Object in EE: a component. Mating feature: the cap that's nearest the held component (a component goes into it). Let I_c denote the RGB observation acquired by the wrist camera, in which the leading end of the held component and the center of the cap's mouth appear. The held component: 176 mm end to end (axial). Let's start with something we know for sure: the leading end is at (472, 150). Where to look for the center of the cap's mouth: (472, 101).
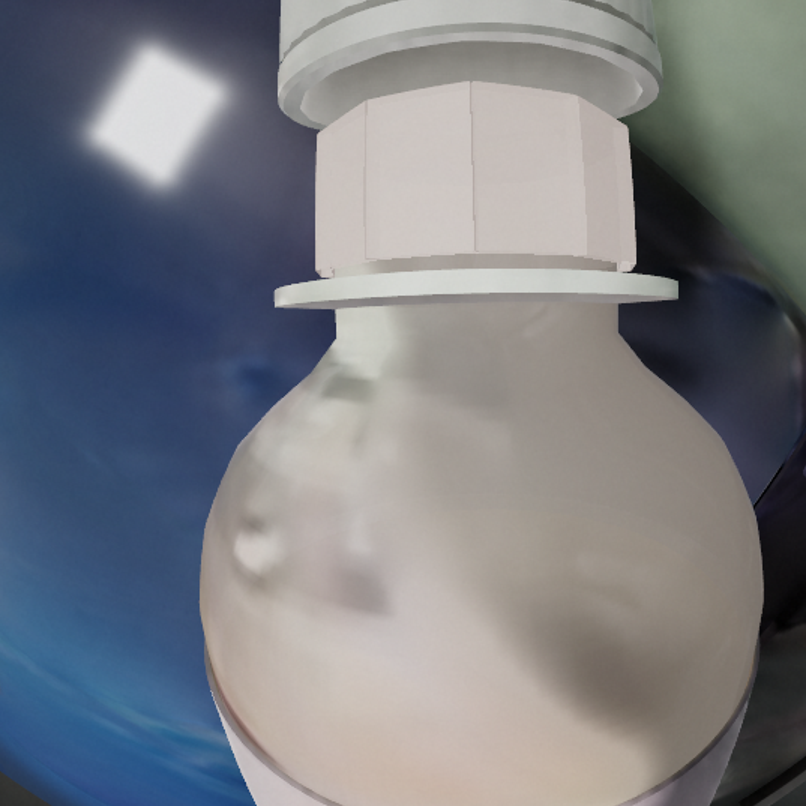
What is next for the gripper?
Tilt the component's rear end 10 deg away from the viewer, pivoting on its leading end. Shift the component 2.0 mm toward the viewer. Then slide it straight in.
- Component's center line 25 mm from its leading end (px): (478, 383)
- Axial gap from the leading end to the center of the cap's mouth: 5.0 mm
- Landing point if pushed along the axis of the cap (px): (470, 106)
